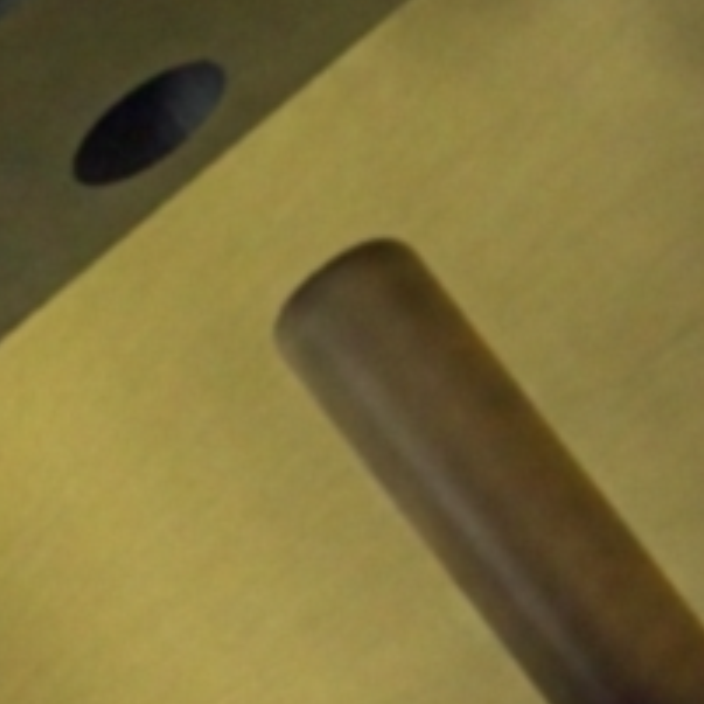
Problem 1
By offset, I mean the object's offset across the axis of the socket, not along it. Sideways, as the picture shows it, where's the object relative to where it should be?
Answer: Too far right

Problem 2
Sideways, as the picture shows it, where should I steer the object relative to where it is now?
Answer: Further left

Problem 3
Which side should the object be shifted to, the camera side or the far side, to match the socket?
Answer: The camera side, 6.4 mm.
